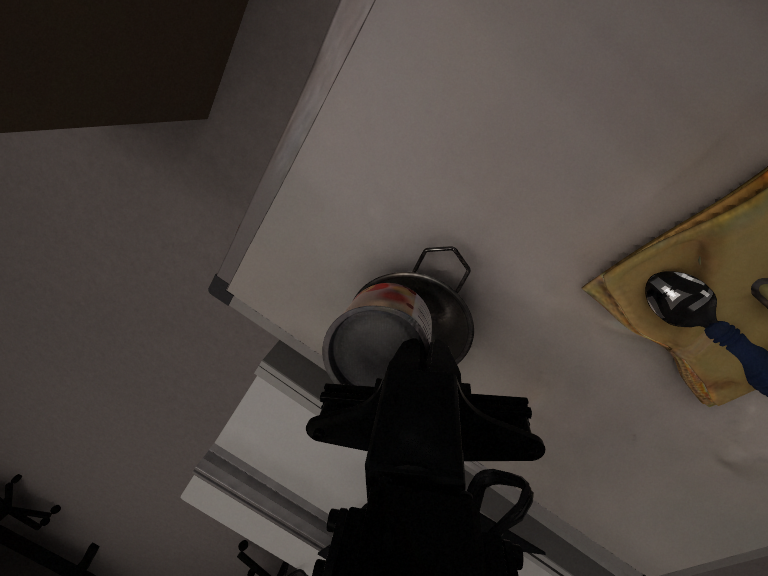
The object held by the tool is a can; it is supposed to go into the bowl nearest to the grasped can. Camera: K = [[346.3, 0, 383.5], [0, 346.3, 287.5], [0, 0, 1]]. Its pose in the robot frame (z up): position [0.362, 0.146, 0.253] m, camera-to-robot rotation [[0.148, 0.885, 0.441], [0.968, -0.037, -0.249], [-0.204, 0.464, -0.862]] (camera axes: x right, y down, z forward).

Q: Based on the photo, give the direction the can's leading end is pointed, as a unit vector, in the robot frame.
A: [0.19, -0.08, -0.98]
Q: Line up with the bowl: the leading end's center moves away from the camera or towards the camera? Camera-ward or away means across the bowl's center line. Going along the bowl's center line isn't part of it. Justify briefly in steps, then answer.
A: Leading end at (389, 323), bowl at (408, 329)
Gap along the axis ≈ 10.0 mm
Pushed straight in, it lands at (391, 316)
Its miss has a component of 8.2 px towards the camera
Scale that way ≈ 1.05 px/mm
Offset = 8.2 / 1.05 = 7.8 mm
Final answer: away
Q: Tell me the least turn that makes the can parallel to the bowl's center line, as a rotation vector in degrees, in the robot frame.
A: [5, 11, 0]
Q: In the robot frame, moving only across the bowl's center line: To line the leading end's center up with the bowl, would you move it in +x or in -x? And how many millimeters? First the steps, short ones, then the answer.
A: Move right ≈ 15.8 mm, along [0.36, 0.93, 0.00]
Move away from the camera ≈ 7.8 mm, along [0.93, -0.36, 0.00]
x: 15.8 × 0.36 + 7.8 × 0.93 = 12.9 mm
Final answer: +x, 12.9 mm
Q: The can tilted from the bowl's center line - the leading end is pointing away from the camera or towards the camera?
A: away
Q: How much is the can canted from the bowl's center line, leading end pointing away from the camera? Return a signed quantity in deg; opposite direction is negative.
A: 12
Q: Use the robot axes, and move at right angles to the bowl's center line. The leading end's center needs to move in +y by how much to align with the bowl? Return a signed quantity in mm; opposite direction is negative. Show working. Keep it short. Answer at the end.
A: Move right ≈ 15.8 mm, along [0.36, 0.93, 0.00]
Move away from the camera ≈ 7.8 mm, along [0.93, -0.36, 0.00]
y: 15.8 × 0.93 + 7.8 × -0.36 = 11.9 mm
Final answer: 11.9
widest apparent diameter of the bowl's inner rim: 116 px
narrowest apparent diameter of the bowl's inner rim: 94 px
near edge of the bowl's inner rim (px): (424, 280)
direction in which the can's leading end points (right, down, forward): [0.15, -0.28, 0.95]
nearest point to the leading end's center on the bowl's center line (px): (406, 337)
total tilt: 12°
